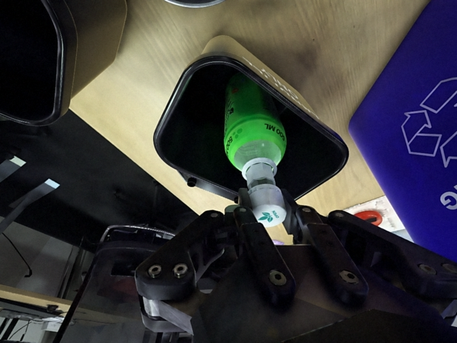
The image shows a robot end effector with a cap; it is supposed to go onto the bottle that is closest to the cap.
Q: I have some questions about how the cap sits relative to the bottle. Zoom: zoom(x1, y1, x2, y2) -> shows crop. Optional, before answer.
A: zoom(200, 140, 300, 240)
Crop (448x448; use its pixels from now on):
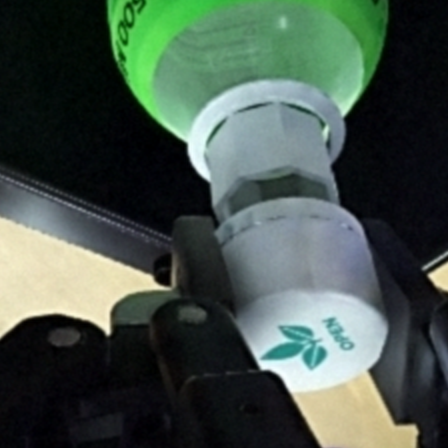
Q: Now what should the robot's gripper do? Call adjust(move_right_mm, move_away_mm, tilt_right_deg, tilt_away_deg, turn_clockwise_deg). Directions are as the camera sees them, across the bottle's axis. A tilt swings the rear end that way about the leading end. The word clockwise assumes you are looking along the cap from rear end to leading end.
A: adjust(0.0, -2.9, -1, 2, 0)
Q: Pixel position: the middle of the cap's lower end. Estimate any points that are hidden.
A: x=284, y=252
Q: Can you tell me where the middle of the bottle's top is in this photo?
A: x=277, y=210
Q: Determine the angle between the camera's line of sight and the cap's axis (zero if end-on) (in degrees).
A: 49.9 degrees
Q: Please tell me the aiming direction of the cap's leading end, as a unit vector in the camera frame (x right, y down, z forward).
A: [-0.01, -0.67, 0.75]
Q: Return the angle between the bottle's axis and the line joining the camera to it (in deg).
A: 49.2 degrees
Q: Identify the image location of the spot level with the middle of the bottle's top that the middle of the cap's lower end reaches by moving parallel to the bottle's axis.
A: x=279, y=220
